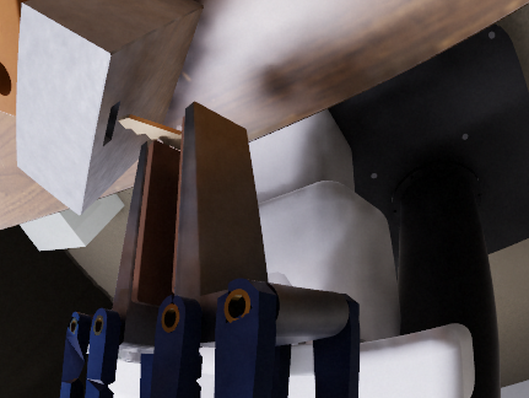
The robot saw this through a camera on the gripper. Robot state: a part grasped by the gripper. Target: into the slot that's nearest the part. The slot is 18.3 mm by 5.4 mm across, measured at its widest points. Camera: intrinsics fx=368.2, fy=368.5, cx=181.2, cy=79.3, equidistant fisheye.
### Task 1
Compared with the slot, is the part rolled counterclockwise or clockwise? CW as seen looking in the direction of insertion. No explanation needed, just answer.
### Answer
counterclockwise
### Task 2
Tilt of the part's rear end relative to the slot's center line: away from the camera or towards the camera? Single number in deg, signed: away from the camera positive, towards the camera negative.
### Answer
18
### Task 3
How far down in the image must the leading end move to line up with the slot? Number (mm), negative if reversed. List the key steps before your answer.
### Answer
Leading end at (118, 118), slot at (111, 124)
Gap along the axis ≈ 1.3 mm
Pushed straight in, it lands at (115, 116)
Its miss has a component of 9.2 px up in the image
Scale that way ≈ 2.97 px/mm
Offset = 9.2 / 2.97 = 3.1 mm
Answer: 3.1
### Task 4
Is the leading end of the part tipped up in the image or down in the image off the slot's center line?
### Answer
down
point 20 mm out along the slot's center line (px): (160, 155)
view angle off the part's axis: 88°
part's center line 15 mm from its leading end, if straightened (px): (156, 141)
